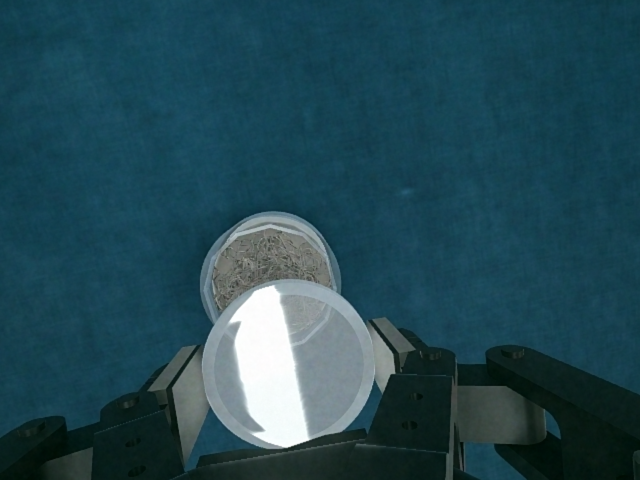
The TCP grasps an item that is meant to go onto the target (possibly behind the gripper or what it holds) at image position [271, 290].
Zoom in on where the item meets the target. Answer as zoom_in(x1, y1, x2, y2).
zoom_in(140, 120, 500, 480)
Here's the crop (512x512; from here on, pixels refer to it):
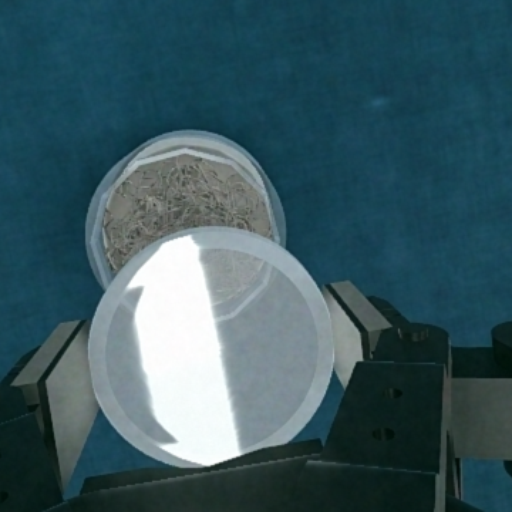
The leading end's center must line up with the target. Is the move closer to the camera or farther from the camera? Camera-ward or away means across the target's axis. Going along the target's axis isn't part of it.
closer
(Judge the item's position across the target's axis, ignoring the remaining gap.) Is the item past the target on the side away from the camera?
Yes
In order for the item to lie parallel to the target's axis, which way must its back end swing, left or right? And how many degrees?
0°
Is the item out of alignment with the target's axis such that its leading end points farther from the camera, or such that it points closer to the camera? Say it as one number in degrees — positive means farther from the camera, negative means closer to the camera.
5
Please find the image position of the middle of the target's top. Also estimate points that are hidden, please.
(186, 241)
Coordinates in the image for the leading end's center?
(213, 342)
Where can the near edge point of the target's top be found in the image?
(192, 149)
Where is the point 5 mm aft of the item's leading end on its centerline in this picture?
(213, 350)
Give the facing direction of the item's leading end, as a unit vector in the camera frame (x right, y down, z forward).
[-0.09, -0.08, 0.99]
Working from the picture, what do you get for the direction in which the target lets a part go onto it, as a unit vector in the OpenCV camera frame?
[-0.08, -0.16, 0.98]
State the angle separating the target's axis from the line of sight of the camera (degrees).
17°
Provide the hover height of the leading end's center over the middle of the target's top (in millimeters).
20.5 mm
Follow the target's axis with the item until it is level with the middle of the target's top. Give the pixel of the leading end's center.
(213, 308)
